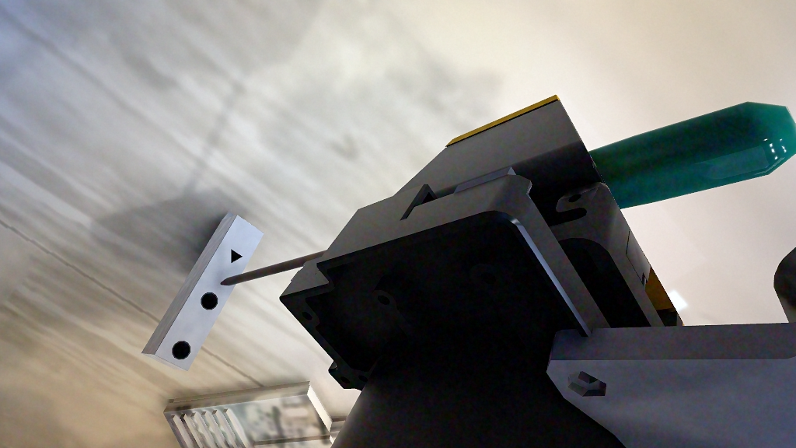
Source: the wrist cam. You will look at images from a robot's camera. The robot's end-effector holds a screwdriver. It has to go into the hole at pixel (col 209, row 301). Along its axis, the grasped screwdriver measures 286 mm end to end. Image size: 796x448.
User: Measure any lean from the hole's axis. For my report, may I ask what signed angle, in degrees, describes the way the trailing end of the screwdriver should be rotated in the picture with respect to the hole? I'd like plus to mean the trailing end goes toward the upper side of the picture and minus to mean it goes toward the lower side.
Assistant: -3.4°
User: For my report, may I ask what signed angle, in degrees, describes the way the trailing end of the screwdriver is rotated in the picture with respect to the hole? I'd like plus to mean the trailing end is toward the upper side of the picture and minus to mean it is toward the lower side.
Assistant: +3.4°
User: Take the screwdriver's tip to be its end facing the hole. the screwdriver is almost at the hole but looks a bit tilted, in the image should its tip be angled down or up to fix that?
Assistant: its tip should be angled up.
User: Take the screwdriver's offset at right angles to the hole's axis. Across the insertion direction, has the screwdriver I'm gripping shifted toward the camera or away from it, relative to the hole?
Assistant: It has shifted away from the camera.
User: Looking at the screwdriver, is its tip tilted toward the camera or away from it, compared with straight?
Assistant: toward
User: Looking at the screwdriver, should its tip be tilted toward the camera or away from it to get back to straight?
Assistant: away
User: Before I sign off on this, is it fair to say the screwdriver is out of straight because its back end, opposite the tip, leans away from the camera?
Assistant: Yes
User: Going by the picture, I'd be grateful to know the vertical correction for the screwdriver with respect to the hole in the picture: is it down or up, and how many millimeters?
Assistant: Down, 9.3 mm
